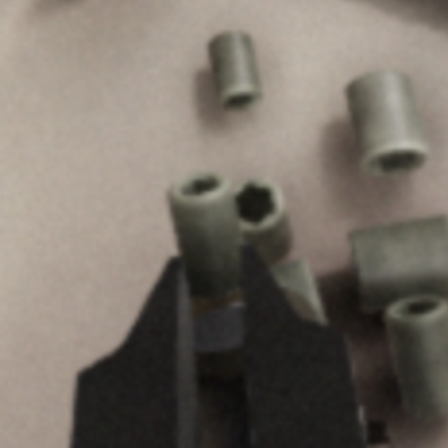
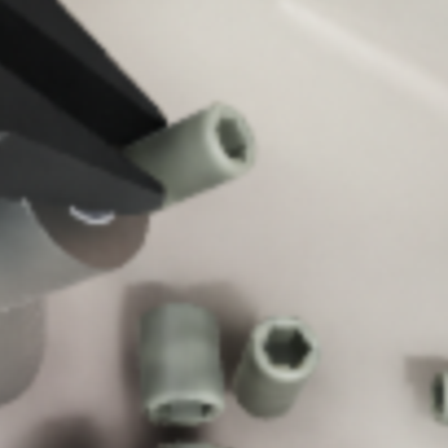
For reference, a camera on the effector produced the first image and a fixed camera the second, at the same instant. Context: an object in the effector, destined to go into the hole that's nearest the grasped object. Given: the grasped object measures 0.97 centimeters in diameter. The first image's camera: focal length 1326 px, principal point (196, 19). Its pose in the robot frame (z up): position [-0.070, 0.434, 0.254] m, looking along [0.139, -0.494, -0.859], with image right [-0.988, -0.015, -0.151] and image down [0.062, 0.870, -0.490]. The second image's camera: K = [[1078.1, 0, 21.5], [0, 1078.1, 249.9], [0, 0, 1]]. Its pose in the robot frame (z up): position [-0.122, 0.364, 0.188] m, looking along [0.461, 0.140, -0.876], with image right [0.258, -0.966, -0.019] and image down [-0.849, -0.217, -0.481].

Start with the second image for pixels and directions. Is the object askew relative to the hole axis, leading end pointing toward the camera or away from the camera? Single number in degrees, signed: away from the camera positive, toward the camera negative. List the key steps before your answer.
Leading end at (138, 181)
10 mm back along its center line: (194, 155)
If it were straight, that would be at (196, 156)
The difference has a component of 1.6 px toward the camera
At about 4.24 px/mm, that's 1.6 / 4.24 = 0.4 mm
Its back end leans asin(0.4 / 10) = 2° that way, so its leading end points away from the camera
Answer: +2

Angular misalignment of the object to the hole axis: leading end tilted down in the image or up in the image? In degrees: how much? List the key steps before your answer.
Leading end at (138, 181)
10 mm back along its center line: (194, 155)
If it were straight, that would be at (196, 156)
The difference has a component of 1.2 px up in the image
At about 7.72 px/mm, that's 1.2 / 7.72 = 0.2 mm
Its back end leans asin(0.2 / 10) = 1° that way, so its leading end points down in the image
Answer: Down, 1°

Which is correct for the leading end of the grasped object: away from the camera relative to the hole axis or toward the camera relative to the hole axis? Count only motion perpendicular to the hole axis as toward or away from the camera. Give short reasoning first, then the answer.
The second image: leading end at (138, 181), hole at (86, 177)
The first image: leading end at (218, 283), hole at (227, 327)
Let g be the gap along the axis, d the offset away from the second image's camera, and s the offset downward in the second image
s ≈ 3.4 mm
In the second image it looks 6.2 mm out along the axis: 0.78 g + 0.62 d - 0.01 s = 6.2
In the first image it looks 0.1 mm across the axis (right is positive): -0.6 d + 0.8 s = 0.1
Solving: g = 4.5 mm, d = 4.4 mm
Answer: Away
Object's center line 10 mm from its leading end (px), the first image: (206, 224)
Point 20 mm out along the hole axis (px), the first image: (200, 205)
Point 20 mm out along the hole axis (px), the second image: (202, 123)
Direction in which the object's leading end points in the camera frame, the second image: [-0.64, 0.29, 0.71]
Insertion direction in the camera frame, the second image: [-0.67, 0.28, 0.68]
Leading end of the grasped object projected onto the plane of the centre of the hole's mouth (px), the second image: (114, 192)
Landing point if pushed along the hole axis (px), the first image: (224, 309)
